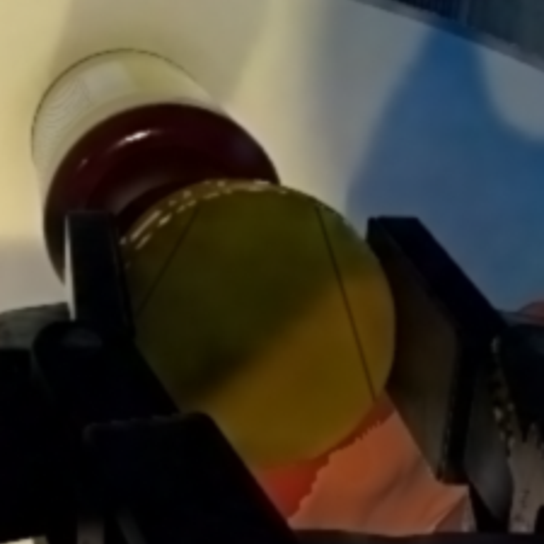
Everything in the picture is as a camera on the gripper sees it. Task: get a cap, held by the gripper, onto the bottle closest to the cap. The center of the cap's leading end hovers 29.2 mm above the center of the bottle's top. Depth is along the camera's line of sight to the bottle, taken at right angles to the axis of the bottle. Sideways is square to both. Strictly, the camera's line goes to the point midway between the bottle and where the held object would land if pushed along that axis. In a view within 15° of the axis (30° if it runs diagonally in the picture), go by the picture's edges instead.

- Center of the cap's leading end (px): [232, 308]
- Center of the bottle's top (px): [187, 268]
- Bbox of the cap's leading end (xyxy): [102, 178, 363, 436]
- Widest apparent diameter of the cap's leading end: 262 px
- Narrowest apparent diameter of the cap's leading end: 256 px
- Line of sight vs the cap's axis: 17°
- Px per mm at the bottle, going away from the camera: 5.2
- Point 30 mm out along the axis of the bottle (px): [221, 336]
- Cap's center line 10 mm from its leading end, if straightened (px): [247, 334]
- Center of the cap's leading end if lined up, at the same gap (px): [220, 334]
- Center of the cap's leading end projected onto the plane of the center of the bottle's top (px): [197, 245]

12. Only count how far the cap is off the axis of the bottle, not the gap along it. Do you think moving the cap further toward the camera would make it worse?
Yes

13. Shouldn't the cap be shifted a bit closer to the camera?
No

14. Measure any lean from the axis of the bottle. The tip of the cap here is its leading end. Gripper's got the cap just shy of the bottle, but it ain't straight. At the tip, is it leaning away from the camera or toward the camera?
Away

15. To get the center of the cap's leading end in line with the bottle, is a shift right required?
No

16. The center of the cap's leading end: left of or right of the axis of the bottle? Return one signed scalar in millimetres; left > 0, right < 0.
-3.5
